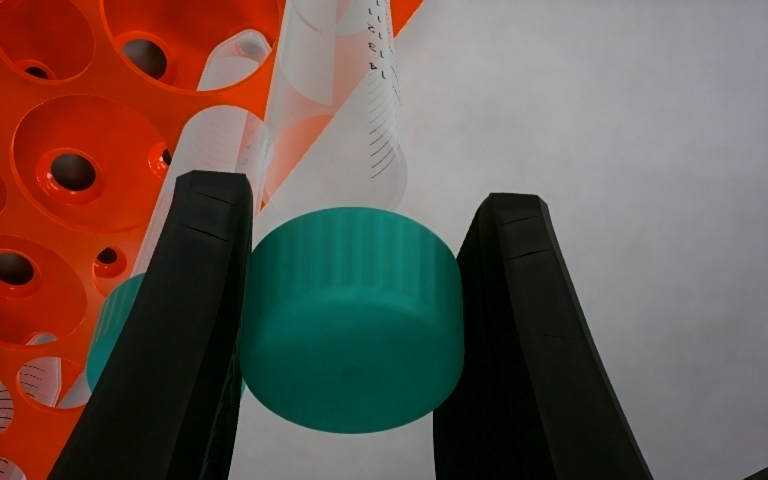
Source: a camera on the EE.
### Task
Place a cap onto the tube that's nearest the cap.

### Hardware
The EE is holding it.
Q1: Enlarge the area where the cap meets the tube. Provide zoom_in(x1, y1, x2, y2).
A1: zoom_in(160, 60, 560, 460)
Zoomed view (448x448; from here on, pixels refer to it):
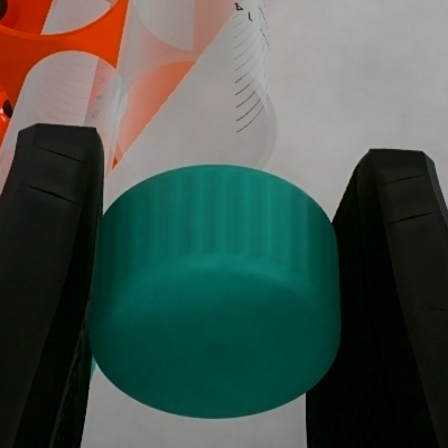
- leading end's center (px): [215, 254]
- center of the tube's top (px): [192, 130]
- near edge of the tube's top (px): [192, 52]
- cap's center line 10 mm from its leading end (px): [215, 344]
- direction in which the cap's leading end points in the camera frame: [-0.02, -0.68, 0.73]
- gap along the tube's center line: 16.4 mm
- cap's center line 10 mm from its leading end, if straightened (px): [216, 331]
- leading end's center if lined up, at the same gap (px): [189, 227]
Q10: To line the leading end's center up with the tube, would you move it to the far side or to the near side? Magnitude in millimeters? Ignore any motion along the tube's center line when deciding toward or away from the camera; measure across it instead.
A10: near side, 2.9 mm
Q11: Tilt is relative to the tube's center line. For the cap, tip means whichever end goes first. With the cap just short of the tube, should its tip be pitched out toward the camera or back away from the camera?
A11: Back away from the camera
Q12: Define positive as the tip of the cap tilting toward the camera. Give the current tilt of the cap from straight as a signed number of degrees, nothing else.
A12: 8.5
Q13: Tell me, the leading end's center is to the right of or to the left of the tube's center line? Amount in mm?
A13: right, 2.3 mm
